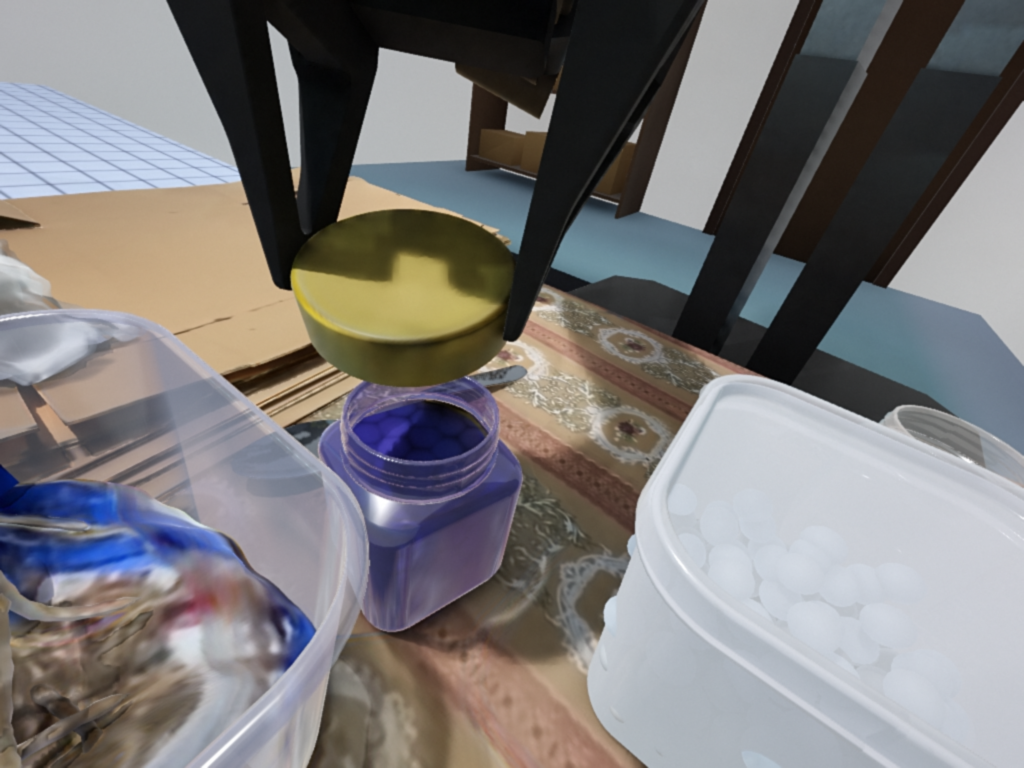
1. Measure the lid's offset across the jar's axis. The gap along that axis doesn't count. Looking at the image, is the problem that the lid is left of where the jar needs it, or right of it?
It's left of it.

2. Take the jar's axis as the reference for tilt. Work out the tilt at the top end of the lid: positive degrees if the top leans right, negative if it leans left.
-4.2°

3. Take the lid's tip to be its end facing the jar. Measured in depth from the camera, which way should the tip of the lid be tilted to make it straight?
Toward the camera

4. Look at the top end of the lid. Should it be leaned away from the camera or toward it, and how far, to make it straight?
Away from the camera, 13.8 degrees
